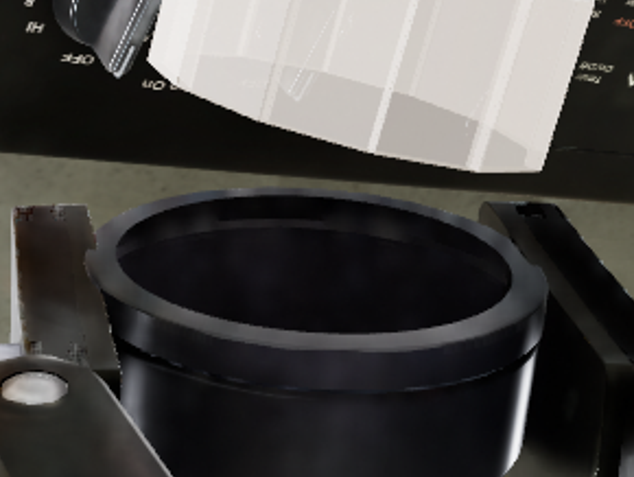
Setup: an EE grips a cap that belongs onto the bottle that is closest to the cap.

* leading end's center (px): [311, 256]
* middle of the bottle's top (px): [344, 106]
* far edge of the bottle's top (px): [353, 77]
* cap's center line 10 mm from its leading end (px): [304, 357]
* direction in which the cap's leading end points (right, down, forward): [0.00, -0.95, -0.32]
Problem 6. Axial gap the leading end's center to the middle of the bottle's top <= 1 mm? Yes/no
no
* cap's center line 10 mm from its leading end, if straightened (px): [282, 356]
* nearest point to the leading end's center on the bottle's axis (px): [302, 255]
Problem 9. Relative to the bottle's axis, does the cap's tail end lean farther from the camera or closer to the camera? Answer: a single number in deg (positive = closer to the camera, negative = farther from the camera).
-6
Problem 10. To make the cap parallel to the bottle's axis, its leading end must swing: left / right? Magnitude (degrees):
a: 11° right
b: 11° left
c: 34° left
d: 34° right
a
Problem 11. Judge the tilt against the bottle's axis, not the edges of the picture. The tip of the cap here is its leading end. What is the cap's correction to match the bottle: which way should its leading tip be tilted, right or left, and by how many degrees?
Right, 11 degrees
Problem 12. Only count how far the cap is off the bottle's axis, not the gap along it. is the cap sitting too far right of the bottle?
yes
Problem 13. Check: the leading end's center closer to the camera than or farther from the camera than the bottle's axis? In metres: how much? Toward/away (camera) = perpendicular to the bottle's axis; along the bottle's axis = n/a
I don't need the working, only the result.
0.0005 m farther
